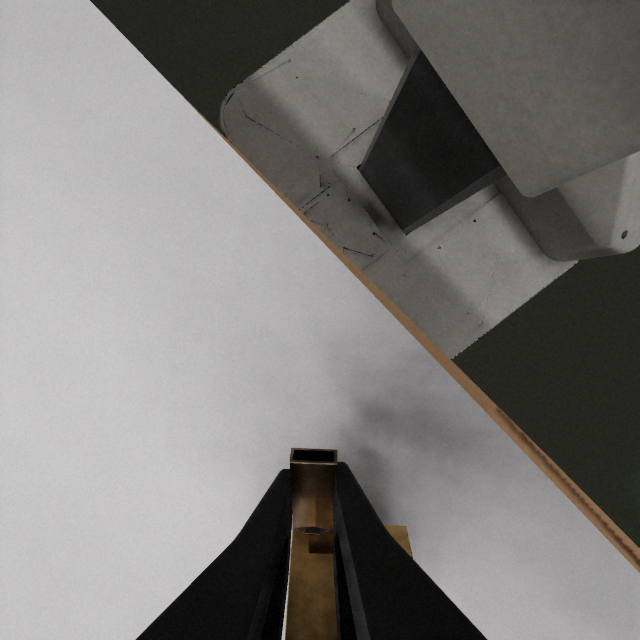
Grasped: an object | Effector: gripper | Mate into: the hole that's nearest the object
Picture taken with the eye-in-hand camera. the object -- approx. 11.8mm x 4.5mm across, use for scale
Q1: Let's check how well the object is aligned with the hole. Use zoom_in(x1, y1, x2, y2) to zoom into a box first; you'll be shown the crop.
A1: zoom_in(190, 370, 400, 580)
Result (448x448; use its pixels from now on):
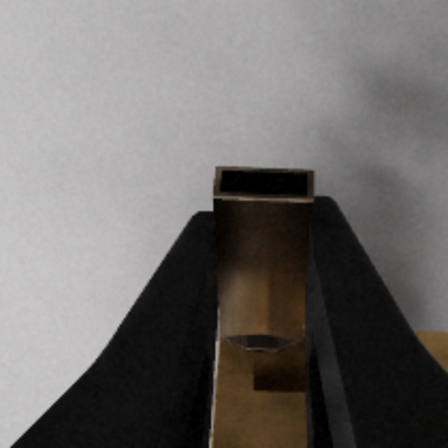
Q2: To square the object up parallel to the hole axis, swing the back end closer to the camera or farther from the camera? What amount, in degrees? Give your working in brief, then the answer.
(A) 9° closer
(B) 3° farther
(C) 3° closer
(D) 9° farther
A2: If it were straight, the object would be seen about 34° from end-on
It's seen about 25° from end-on
Its back end leans 34 - 25 = 9° closer to the camera, so its leading end points farther from the camera
Answer: D
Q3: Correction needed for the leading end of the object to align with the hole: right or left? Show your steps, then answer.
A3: Leading end at (262, 336), hole at (299, 371)
Gap along the axis ≈ 2.4 mm
Pushed straight in, it lands at (261, 347)
Its miss has a component of 38.8 px left
Scale that way ≈ 6.94 px/mm
Offset = 38.8 / 6.94 = 5.6 mm
Answer: right
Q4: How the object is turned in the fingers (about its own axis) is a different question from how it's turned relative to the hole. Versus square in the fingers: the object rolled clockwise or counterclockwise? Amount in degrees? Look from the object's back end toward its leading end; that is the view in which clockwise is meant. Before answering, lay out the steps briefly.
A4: Across its leading end, its midline runs from (236, 335) to (287, 338)
Square in the fingers, that would run from (236, 336) to (287, 337)
So it's rolled about 1° clockwise
Answer: clockwise, 1°
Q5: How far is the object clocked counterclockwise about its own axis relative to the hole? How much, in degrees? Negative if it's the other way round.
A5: -2
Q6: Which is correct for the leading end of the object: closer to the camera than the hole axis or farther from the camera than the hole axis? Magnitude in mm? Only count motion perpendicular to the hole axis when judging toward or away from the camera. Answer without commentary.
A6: farther, 3.2 mm
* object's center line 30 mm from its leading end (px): (263, 218)
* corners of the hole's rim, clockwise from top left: (253, 350), (344, 352), (347, 393), (252, 391)
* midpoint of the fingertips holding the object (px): (262, 240)
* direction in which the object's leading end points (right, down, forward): [-0.02, 0.81, 0.59]
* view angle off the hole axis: 33°
